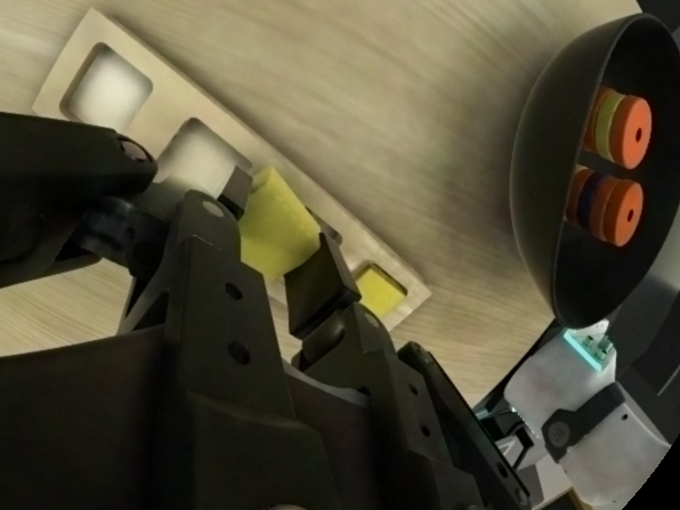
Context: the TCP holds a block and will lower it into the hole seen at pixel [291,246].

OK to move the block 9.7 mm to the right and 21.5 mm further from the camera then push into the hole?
No. Swing the block's rear end 6° to the right and 2° nearer to the camera, pivoting on its leading end. Roll it 12° anticlockwise, as seen from its rear end. Then make that move, and guide it straight in.
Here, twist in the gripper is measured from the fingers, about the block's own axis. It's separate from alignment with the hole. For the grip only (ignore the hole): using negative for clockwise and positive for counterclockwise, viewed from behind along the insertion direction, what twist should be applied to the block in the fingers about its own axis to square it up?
14°
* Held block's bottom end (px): (264, 218)
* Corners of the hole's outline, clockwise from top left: (290, 193), (346, 239), (292, 291), (235, 253)
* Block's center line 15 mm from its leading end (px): (260, 239)
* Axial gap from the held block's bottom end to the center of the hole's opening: 14.7 mm
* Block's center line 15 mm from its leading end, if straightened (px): (264, 236)
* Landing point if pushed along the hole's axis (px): (263, 204)
